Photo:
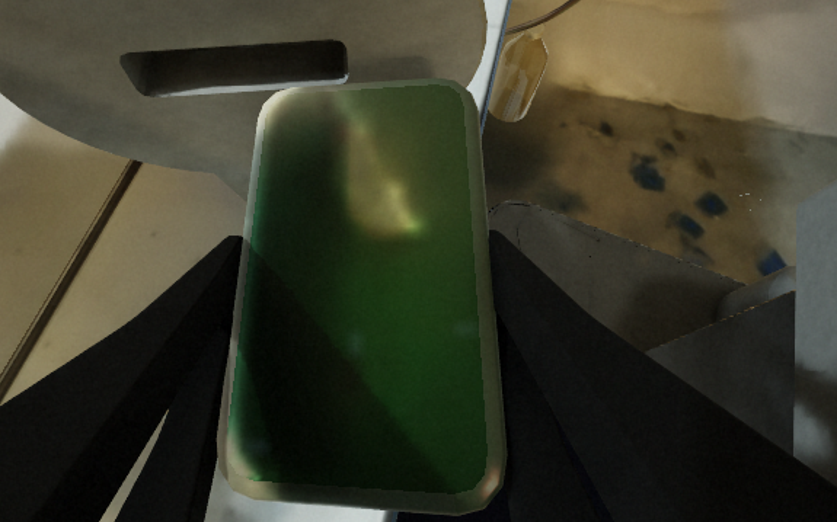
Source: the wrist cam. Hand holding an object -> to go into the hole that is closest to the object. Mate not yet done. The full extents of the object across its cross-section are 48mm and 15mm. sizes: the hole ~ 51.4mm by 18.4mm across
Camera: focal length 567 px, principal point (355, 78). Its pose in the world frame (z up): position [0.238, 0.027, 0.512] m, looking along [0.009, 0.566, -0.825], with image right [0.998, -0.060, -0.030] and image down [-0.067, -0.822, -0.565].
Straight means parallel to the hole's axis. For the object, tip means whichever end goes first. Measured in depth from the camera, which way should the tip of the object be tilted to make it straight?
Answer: Away from the camera
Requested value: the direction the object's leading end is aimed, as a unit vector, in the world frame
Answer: [0.09, 0.99, 0.09]
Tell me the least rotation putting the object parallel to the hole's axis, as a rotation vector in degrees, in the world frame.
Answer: [-5, 0, 5]
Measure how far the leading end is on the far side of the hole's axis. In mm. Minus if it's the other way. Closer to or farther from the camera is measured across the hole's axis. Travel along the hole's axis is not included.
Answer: -2
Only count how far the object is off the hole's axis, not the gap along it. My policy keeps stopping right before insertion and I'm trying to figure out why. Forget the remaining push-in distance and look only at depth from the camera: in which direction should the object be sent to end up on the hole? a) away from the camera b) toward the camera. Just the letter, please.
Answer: a
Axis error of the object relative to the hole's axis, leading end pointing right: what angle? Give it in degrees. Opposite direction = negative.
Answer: 5
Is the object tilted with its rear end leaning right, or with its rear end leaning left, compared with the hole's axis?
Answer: left
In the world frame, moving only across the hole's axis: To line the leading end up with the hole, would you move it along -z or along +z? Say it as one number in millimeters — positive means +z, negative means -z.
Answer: 1
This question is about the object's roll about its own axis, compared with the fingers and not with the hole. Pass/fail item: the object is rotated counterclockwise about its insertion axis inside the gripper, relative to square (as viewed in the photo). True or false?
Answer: True
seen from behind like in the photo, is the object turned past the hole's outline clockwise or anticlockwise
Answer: anticlockwise
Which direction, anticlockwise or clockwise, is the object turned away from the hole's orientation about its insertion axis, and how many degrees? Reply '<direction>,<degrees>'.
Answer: anticlockwise,10
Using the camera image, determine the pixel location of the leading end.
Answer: (368, 93)
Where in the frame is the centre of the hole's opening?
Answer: (238, 70)
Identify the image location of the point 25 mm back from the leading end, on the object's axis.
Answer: (365, 200)
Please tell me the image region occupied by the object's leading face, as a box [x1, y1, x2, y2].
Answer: [273, 72, 460, 111]
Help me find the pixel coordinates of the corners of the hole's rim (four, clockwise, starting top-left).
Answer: (113, 53), (346, 38), (349, 84), (141, 98)
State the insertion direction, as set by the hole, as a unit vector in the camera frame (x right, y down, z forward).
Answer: [-0.06, -0.82, 0.57]
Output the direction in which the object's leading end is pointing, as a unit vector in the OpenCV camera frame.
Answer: [0.03, -0.87, 0.49]
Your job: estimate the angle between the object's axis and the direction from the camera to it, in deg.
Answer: 62
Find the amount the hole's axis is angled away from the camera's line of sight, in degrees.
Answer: 55
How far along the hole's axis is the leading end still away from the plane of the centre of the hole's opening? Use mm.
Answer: 9 mm
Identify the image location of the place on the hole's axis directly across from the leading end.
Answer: (236, 100)
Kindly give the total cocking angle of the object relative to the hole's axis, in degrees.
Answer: 7
